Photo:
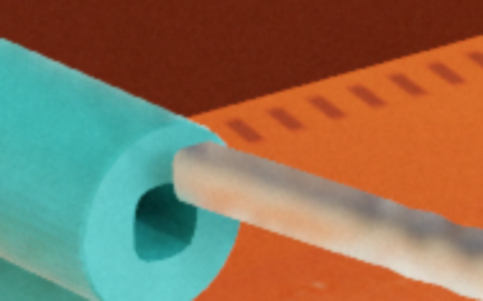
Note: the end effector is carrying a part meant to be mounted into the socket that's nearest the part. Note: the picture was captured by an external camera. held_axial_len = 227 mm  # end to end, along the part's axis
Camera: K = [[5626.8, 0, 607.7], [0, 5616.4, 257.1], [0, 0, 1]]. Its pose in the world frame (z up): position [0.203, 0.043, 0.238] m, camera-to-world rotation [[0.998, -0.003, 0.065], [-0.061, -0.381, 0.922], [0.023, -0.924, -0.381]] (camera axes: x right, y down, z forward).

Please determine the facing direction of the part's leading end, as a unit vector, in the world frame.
[-0.63, 0.77, -0.08]

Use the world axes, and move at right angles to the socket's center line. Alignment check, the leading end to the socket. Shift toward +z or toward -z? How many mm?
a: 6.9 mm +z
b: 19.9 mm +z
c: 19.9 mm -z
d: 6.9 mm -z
d

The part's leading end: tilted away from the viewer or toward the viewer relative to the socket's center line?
away

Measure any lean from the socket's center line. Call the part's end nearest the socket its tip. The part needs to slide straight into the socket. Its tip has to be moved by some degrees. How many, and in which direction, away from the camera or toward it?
2.9 degrees, toward the camera.

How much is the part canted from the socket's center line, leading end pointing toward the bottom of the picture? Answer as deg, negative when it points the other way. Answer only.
3.8

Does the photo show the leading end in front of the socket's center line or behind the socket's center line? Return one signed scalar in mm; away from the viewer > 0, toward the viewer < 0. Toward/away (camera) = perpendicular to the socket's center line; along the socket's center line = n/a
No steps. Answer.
-4.8

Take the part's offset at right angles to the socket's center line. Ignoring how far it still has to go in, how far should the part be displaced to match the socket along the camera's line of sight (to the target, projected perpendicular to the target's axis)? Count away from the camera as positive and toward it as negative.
+4.8 mm

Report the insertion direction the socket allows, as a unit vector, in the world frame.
[-0.63, 0.77, 0.00]

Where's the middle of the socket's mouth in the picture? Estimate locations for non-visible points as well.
(164, 221)

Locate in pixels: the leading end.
(191, 169)

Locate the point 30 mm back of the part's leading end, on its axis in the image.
(413, 242)

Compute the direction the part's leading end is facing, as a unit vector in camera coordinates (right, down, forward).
[-0.68, -0.22, 0.70]

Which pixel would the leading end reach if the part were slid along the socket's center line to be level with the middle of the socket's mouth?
(153, 152)

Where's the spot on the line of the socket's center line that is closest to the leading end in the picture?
(203, 238)

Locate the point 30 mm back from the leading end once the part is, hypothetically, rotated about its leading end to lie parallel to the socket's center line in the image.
(416, 269)
